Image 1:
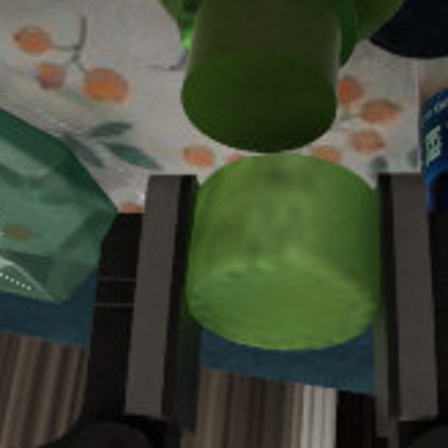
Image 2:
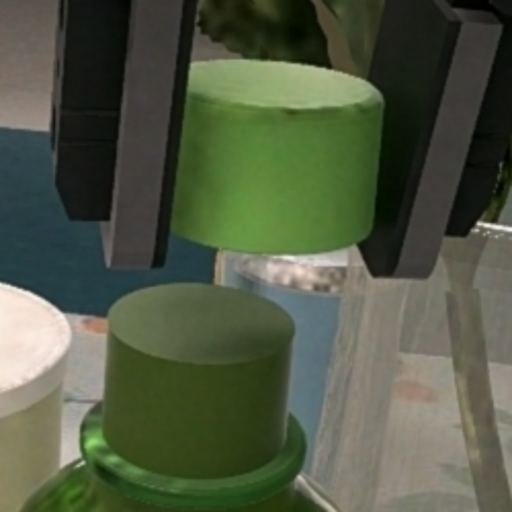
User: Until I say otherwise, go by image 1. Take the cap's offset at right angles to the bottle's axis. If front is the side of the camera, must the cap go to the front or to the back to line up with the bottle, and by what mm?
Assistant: To the front, 4.6 mm.
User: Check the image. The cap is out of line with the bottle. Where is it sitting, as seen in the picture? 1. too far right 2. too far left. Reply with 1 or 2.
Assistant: 1
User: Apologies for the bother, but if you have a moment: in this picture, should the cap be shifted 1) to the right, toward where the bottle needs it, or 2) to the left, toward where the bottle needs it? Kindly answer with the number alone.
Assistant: 2
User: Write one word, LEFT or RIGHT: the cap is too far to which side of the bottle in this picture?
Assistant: RIGHT
